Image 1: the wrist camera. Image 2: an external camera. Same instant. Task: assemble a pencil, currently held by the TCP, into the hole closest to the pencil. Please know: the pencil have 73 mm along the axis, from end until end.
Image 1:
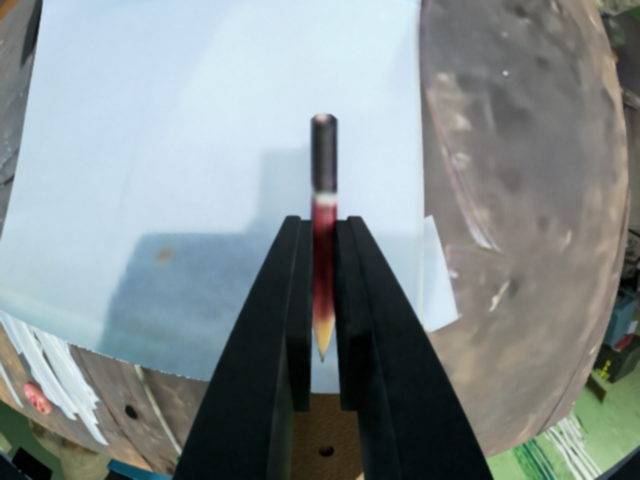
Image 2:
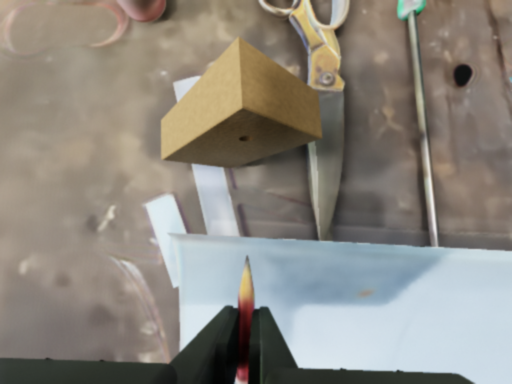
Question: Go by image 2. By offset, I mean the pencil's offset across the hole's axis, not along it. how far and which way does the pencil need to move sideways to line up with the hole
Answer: 2.3 mm right
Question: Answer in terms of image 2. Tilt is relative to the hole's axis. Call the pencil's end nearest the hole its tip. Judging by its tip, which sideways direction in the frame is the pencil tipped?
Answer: Right
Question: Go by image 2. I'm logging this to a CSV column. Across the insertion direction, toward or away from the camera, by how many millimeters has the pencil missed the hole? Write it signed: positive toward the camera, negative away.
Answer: 1.9
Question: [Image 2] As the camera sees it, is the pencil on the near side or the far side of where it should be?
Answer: the near side
